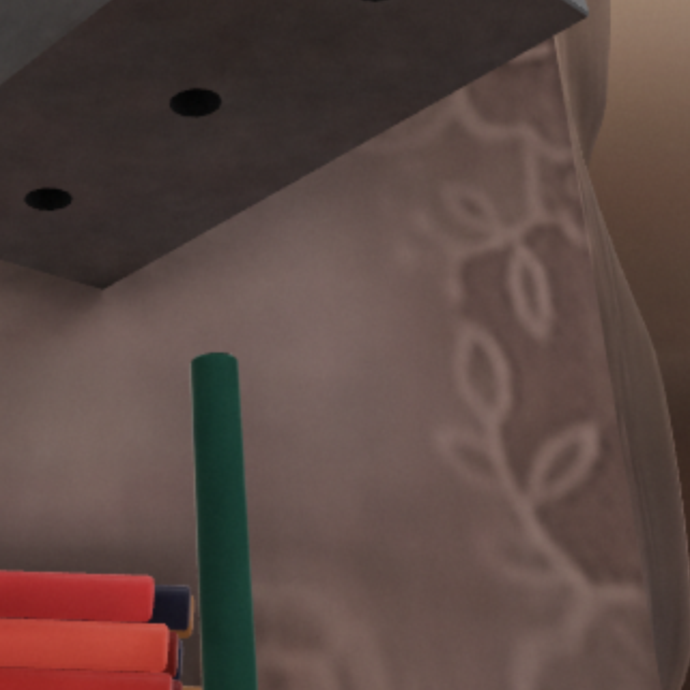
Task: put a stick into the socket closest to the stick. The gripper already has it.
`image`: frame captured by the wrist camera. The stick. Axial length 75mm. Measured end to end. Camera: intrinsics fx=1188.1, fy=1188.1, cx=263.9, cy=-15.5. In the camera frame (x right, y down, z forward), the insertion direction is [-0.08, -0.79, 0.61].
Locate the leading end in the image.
(213, 358)
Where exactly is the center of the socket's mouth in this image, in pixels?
(195, 103)
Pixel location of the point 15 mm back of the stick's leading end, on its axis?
(221, 513)
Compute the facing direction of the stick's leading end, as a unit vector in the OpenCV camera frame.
[-0.07, -0.84, 0.54]
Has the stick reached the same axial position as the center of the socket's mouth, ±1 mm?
no
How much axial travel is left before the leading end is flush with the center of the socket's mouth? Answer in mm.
31.2 mm
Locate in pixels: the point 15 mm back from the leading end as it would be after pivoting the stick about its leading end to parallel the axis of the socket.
(222, 510)
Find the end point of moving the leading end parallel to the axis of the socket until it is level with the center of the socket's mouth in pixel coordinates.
(198, 103)
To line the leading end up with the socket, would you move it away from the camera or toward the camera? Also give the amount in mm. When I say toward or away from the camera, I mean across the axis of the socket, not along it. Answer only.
0.2 mm toward
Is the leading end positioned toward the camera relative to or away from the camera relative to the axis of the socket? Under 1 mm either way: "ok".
ok
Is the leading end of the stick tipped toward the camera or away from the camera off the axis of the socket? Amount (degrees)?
5 degrees toward
